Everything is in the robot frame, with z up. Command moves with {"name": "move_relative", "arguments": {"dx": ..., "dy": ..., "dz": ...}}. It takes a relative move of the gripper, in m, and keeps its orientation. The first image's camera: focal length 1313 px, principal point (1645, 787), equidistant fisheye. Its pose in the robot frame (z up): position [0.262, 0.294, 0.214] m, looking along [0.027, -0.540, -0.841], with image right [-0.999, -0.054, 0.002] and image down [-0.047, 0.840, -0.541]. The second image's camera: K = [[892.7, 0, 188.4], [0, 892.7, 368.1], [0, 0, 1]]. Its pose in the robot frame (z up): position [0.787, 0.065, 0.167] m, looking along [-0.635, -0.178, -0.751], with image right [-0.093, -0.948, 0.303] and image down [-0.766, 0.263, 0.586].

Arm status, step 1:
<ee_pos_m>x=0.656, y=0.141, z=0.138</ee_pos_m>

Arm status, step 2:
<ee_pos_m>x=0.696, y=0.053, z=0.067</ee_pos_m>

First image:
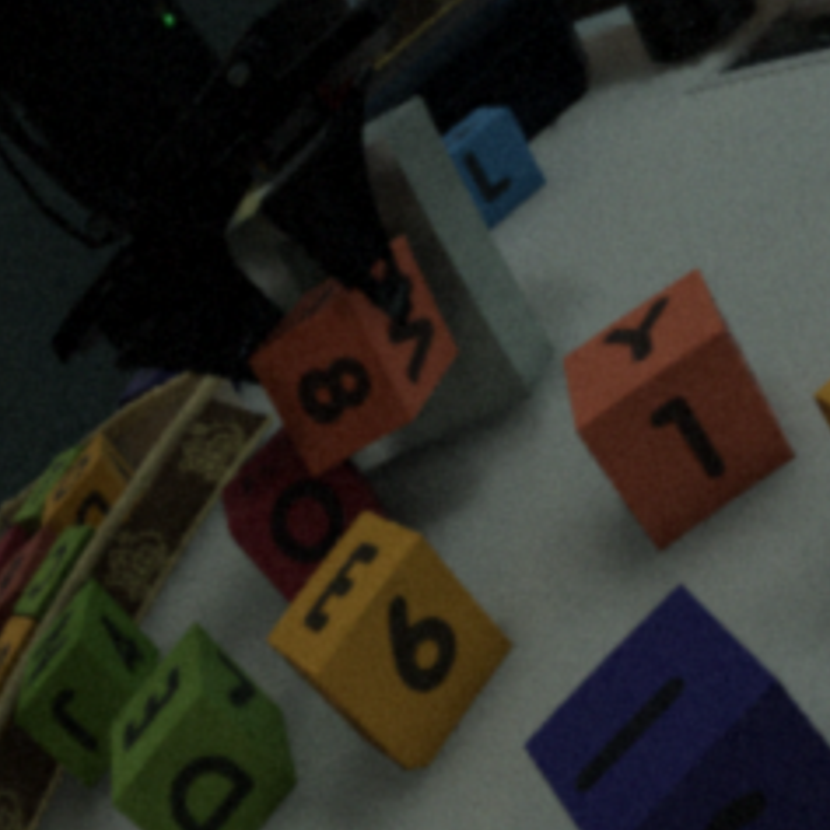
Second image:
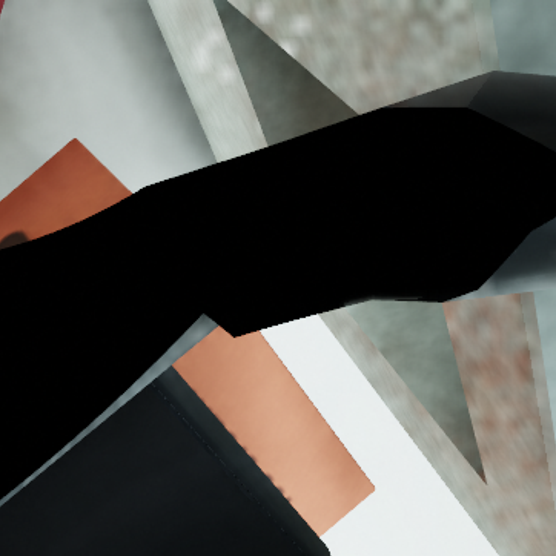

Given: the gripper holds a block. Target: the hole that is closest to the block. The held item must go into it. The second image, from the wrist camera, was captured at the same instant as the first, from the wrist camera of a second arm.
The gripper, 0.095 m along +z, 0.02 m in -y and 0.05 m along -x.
{"name": "move_relative", "arguments": {"dx": -0.050, "dy": -0.020, "dz": 0.095}}
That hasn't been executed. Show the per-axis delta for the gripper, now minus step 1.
x=0.040, y=-0.088, z=-0.071
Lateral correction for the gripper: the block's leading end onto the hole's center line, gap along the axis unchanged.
{"name": "move_relative", "arguments": {"dx": 0.015, "dy": 0.005, "dz": 0.018}}
